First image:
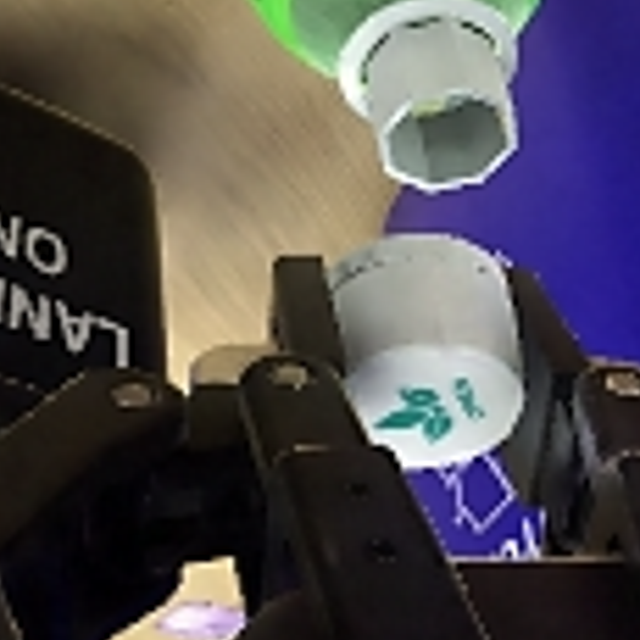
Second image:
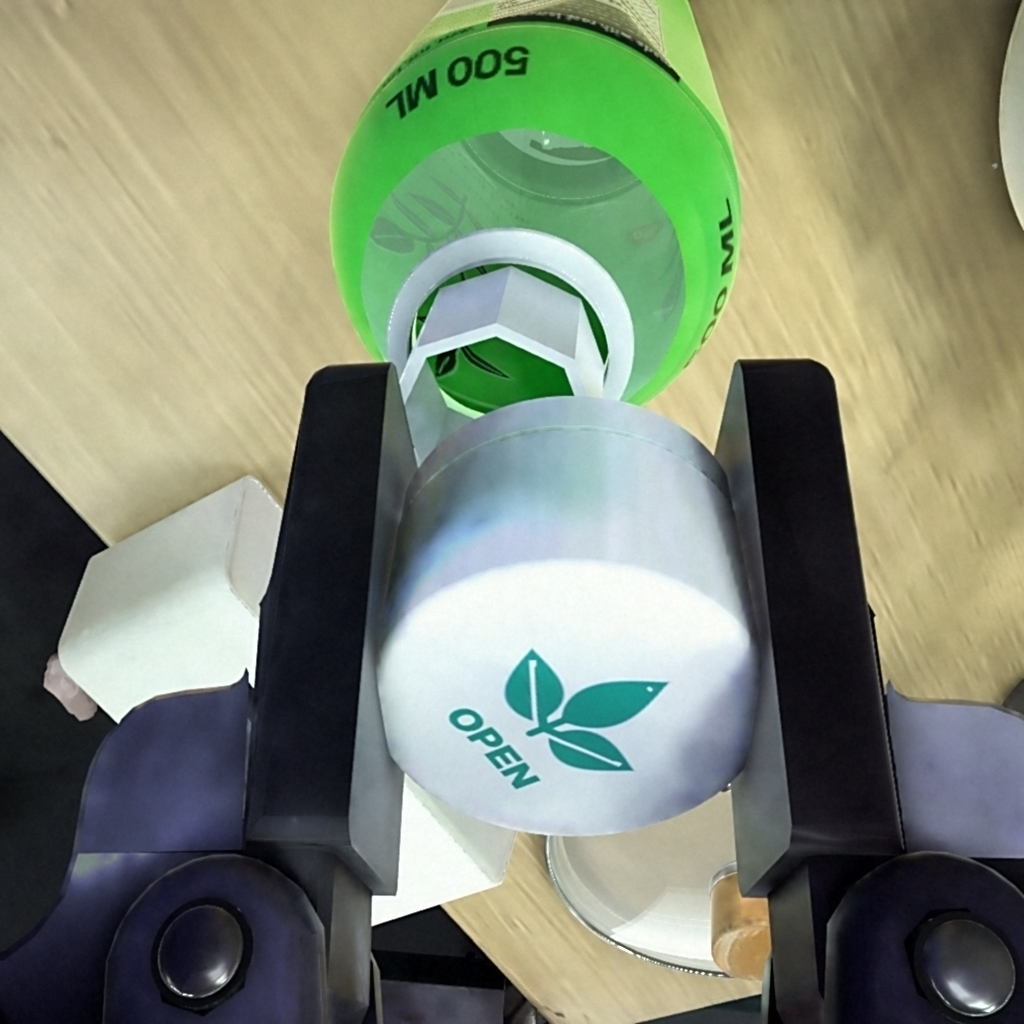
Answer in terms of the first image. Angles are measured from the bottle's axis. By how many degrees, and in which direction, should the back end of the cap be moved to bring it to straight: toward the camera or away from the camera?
5°, away from the camera
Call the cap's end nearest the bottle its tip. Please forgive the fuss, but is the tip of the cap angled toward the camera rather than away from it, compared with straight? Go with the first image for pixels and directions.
No
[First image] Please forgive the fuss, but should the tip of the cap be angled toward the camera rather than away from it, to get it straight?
Yes
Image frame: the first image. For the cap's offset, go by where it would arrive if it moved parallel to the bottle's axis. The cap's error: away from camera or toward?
Away from the camera.
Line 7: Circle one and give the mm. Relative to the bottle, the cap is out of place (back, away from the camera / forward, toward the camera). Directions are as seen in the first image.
Back, away from the camera, 1.5 mm
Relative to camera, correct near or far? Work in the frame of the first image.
Near
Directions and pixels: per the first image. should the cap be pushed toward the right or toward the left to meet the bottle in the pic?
toward the right
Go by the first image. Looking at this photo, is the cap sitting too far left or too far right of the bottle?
It's sitting too far left.
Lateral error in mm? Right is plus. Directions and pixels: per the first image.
-11.1 mm
